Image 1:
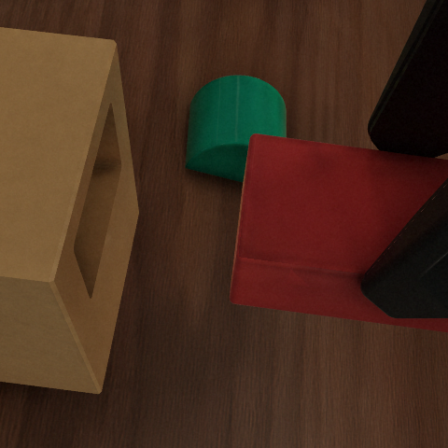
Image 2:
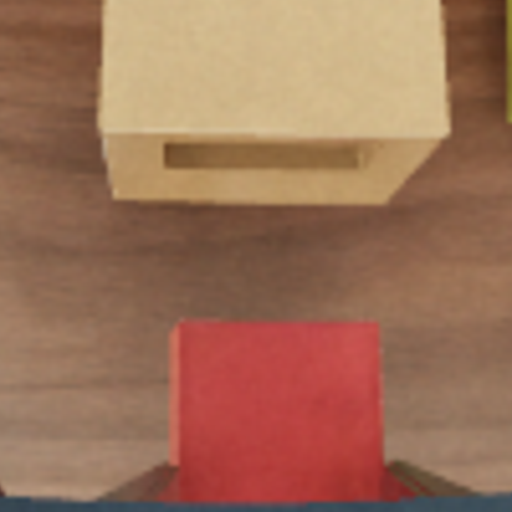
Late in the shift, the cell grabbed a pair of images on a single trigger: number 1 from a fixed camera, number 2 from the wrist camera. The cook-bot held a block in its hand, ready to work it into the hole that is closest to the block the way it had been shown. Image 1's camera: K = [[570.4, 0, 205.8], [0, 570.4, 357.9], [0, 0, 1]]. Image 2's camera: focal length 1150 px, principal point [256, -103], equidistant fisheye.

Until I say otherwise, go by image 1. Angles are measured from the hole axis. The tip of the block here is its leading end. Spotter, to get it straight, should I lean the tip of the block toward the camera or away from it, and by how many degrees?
Away from the camera, 1.7°
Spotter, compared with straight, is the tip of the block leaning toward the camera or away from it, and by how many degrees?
Toward the camera, 1.7°
